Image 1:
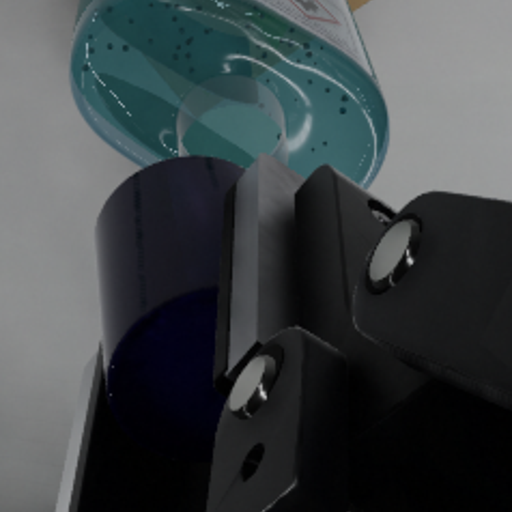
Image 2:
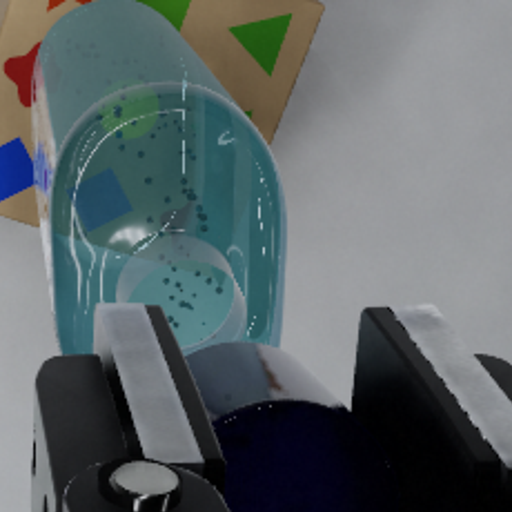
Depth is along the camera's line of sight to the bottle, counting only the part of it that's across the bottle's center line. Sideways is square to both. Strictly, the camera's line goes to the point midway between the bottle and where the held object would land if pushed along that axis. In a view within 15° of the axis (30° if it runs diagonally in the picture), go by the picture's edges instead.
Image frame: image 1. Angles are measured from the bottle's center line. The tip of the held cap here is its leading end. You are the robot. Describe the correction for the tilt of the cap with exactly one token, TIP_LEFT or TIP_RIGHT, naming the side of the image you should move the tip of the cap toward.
TIP_RIGHT
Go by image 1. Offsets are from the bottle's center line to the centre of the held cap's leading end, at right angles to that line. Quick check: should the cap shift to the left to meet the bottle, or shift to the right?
It should shift to the right.
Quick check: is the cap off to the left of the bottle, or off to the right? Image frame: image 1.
It's off to the left.
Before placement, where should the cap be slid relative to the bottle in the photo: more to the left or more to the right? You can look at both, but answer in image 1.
It should be slid more to the right.
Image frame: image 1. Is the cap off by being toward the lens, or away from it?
Toward the lens, 1.7 mm.
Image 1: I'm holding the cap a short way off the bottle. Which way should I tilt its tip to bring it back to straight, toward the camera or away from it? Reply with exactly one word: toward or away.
away
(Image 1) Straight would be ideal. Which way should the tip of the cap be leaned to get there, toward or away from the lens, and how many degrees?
Away from the lens, 5.3°
